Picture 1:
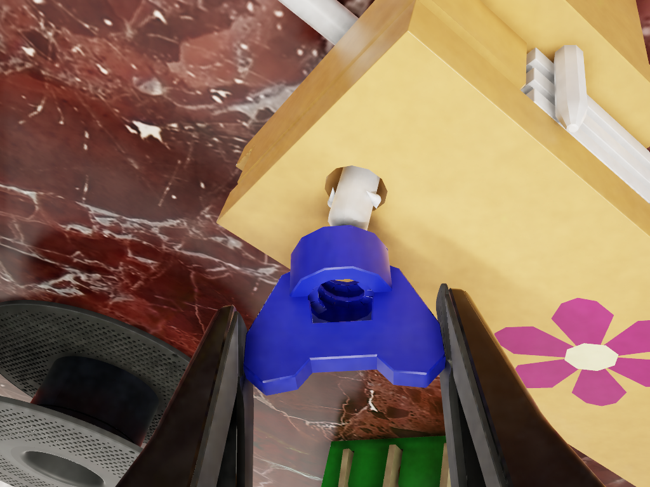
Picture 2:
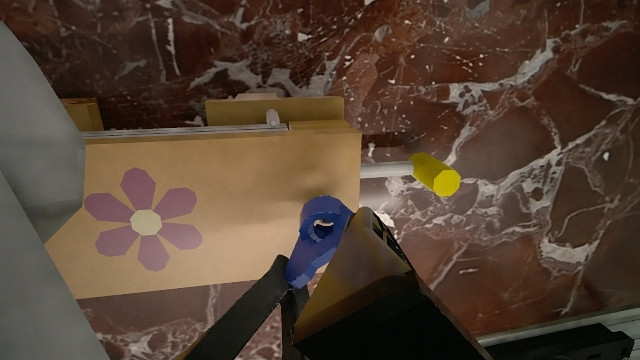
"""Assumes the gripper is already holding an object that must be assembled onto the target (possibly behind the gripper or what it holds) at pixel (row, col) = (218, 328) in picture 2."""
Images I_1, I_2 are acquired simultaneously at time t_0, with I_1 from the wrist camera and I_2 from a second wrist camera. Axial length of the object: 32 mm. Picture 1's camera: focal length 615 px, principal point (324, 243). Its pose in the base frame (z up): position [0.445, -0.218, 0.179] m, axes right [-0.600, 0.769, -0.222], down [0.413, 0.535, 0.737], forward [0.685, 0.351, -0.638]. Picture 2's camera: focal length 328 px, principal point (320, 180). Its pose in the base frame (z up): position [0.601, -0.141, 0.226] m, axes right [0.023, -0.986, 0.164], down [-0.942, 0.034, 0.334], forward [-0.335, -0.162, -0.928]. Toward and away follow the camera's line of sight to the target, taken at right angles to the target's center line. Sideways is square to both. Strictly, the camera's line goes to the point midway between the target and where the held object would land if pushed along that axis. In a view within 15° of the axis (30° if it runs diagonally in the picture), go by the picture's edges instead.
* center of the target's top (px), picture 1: (345, 232)
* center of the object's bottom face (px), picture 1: (339, 258)
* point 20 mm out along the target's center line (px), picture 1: (325, 305)
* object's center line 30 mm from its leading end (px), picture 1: (344, 376)
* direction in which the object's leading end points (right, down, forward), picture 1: [-0.01, -0.72, 0.70]
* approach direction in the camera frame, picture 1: [0.22, -0.74, 0.64]
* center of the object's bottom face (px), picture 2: (324, 214)
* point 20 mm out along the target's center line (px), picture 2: (337, 240)
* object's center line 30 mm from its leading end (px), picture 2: (325, 263)
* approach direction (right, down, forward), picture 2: [-0.16, -0.33, 0.93]
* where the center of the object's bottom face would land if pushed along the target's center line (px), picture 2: (322, 211)
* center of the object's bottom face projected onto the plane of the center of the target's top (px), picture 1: (343, 245)
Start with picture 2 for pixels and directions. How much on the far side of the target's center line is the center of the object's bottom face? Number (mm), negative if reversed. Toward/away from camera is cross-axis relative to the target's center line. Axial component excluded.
-5
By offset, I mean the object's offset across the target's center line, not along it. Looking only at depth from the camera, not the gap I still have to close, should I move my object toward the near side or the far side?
Toward the far side.
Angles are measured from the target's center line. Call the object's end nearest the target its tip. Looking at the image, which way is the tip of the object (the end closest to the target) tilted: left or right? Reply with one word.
right
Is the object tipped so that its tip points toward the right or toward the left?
Its tip points toward the right.
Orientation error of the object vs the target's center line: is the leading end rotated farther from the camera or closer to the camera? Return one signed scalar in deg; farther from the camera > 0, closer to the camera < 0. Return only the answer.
-7.0
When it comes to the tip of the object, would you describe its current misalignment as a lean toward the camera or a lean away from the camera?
Toward
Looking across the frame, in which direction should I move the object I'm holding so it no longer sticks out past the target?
To the right.
